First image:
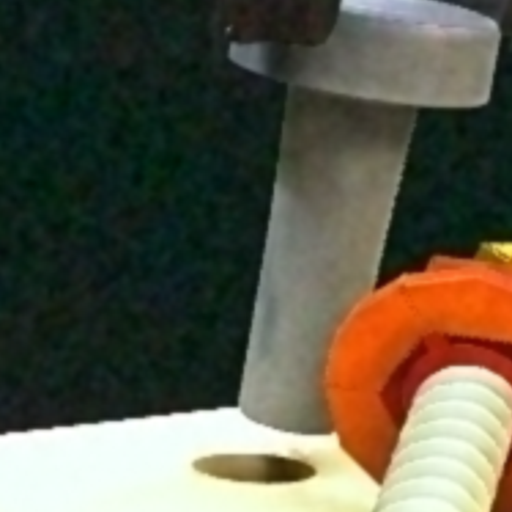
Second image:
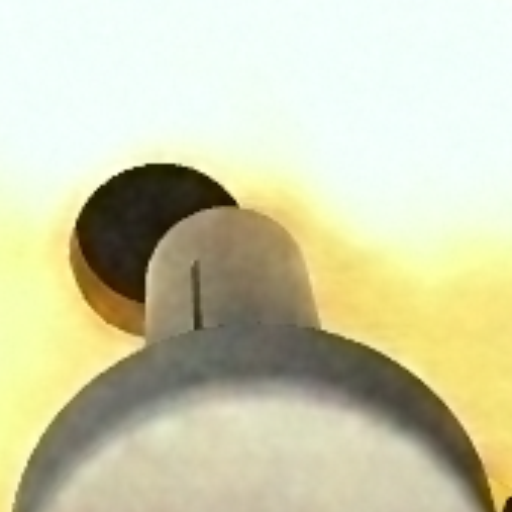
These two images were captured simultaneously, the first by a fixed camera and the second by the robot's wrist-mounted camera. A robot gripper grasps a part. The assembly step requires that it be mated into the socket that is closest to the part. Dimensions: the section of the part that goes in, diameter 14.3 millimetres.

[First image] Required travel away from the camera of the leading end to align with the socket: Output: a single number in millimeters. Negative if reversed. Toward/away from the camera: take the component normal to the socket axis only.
-3.9

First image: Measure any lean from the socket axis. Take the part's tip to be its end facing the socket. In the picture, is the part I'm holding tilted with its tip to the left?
Yes

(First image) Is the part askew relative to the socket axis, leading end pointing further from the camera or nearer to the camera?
Further

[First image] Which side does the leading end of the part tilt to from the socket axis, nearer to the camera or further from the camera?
Further
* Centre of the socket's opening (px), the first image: (253,467)
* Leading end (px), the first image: (290,418)
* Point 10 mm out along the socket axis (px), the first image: (258,392)
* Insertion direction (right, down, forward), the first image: [-0.04, 0.98, 0.20]
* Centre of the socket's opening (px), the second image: (161,251)
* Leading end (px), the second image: (227,280)
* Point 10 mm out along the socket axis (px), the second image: (161,280)
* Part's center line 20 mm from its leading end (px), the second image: (236,381)
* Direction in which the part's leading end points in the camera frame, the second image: [-0.03, -0.30, 0.95]
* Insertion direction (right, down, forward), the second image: [-0.02, -0.16, 0.99]
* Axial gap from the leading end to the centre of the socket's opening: 6.1 mm
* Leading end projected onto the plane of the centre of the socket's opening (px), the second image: (225,263)
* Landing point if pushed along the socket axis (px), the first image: (287,463)
